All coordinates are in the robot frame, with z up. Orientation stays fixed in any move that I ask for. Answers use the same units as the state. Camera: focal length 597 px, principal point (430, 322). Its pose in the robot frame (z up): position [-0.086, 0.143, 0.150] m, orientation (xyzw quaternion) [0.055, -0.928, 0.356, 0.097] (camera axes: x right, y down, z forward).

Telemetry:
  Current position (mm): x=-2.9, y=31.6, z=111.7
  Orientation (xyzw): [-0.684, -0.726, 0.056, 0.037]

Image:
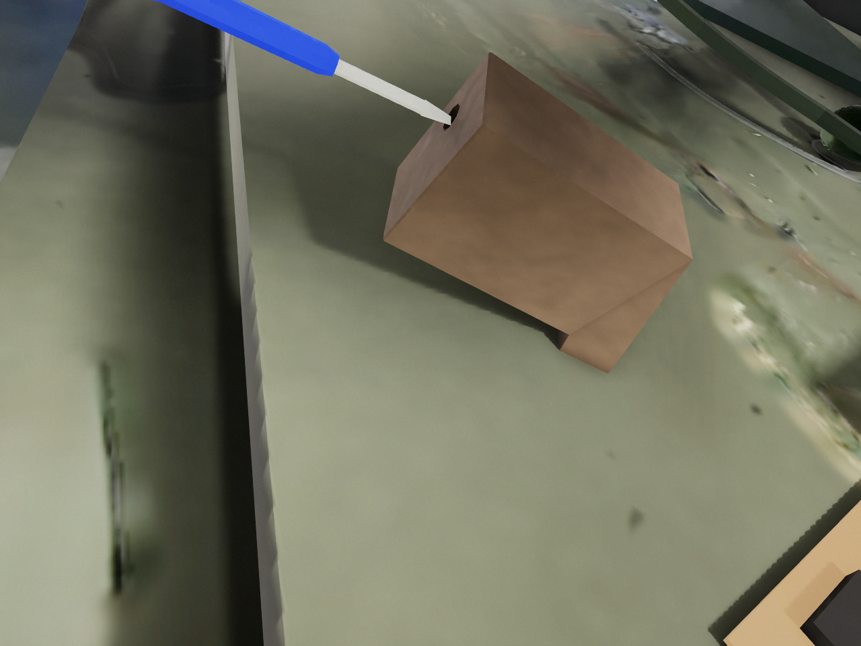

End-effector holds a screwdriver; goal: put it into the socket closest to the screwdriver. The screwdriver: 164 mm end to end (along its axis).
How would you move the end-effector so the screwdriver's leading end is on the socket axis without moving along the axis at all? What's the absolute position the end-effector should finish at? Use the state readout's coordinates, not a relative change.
x=-2.2, y=25.3, z=109.7

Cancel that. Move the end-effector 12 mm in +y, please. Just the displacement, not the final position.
x=0.0, y=12.0, z=0.0
